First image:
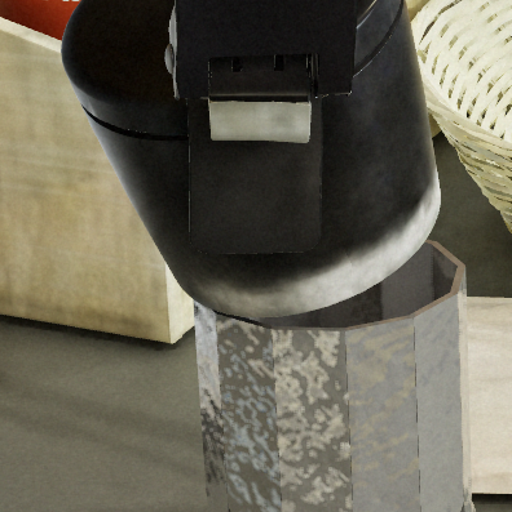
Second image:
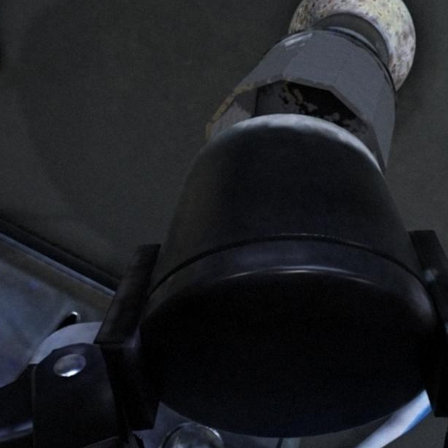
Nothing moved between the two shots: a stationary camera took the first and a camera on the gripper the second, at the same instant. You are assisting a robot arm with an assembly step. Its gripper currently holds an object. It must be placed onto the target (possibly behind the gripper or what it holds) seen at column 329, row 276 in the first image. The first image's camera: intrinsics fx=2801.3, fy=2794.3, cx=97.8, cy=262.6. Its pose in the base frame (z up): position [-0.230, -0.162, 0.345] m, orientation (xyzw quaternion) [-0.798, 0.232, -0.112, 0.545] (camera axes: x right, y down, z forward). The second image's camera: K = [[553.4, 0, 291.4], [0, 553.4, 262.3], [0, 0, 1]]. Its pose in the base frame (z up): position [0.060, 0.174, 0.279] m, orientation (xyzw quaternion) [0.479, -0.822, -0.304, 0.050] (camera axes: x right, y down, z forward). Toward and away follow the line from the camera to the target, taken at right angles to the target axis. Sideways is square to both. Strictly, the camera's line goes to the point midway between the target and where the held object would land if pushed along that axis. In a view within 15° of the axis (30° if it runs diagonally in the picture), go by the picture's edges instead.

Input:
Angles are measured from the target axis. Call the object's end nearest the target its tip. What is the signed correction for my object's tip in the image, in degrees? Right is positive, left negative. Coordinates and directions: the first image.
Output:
-14°

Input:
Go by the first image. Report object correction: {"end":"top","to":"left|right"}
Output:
{"end":"top","to":"right"}

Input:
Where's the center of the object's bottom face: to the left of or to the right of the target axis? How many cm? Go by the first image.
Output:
0.38 cm left

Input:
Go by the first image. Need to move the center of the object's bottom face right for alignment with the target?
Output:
yes

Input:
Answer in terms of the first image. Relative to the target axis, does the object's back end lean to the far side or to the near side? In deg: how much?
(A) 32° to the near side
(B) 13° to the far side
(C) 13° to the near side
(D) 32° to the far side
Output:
C

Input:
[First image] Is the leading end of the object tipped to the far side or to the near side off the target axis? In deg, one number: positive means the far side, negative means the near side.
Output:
13
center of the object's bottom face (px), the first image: (306, 230)
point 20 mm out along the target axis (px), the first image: (324, 173)
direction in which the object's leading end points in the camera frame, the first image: [0.32, 0.78, 0.55]
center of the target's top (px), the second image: (291, 169)
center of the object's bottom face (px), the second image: (284, 197)
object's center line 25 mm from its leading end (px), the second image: (285, 271)
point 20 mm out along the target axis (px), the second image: (273, 204)
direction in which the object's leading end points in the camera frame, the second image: [-0.02, -0.74, 0.68]
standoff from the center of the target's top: 0.92 cm
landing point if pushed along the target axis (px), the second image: (291, 182)
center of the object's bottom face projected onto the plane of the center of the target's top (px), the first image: (308, 277)
